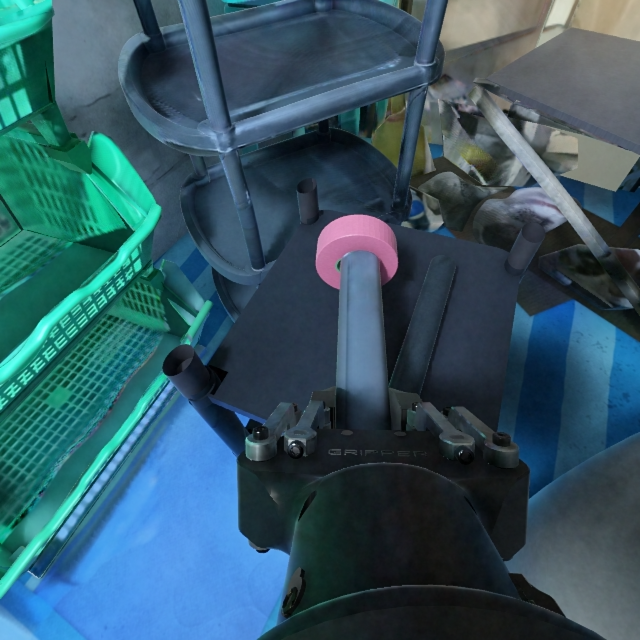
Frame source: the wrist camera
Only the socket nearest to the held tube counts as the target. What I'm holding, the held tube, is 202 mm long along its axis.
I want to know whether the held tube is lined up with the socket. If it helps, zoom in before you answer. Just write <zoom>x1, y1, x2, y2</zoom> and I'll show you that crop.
<zoom>250, 190, 470, 410</zoom>
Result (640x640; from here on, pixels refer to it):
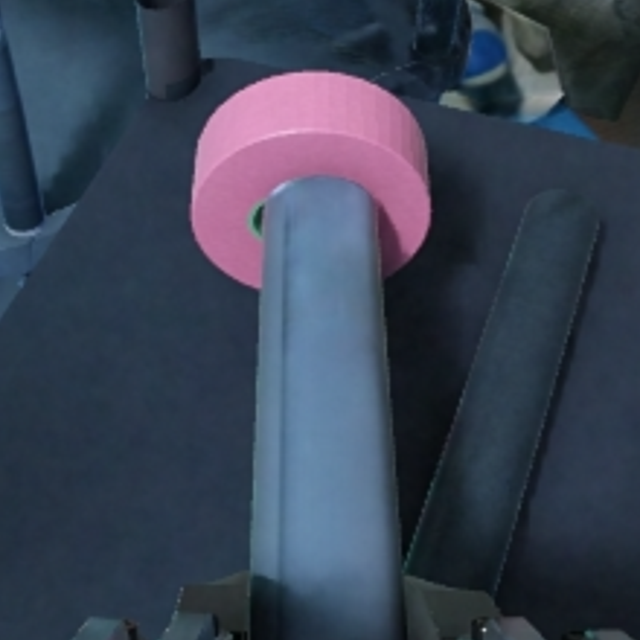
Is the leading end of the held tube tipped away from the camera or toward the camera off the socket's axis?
Away
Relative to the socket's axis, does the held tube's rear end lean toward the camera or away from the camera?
Toward
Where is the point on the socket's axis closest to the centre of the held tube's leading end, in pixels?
(309, 232)
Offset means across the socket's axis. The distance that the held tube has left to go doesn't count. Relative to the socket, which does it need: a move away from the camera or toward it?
away
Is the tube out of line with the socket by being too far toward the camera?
Yes
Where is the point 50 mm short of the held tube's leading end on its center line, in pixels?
(321, 322)
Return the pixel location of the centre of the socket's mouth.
(309, 221)
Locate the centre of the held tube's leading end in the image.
(319, 208)
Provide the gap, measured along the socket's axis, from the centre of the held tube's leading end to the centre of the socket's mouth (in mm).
4.5 mm
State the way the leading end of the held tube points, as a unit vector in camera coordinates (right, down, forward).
[0.07, -0.72, 0.69]
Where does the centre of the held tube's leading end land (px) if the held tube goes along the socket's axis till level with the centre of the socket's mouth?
(319, 197)
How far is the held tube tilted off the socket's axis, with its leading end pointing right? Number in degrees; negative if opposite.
-1
